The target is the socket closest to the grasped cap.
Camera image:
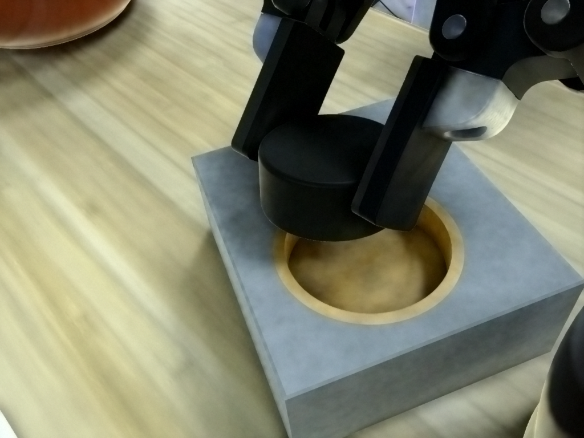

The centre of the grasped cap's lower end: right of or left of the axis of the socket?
left
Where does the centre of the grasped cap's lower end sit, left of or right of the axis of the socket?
left
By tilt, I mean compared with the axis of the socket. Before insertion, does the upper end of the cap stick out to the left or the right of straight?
right
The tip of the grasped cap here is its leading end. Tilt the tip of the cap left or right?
Right
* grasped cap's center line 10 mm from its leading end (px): (331, 167)
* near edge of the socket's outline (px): (369, 313)
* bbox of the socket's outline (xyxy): [284, 186, 452, 313]
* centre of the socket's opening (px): (366, 243)
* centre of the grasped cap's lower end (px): (331, 198)
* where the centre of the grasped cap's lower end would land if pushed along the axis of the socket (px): (331, 210)
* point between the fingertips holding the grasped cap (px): (315, 191)
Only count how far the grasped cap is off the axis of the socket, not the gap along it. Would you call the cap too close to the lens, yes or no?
No
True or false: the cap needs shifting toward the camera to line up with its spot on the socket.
True
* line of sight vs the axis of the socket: 41°
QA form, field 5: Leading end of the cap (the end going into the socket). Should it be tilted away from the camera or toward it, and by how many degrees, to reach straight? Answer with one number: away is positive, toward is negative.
10°
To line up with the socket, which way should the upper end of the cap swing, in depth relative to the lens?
Toward the lens
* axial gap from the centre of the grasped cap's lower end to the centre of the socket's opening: 5.0 mm
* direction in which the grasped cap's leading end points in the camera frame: [0.03, 0.80, 0.59]
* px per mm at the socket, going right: 3.8
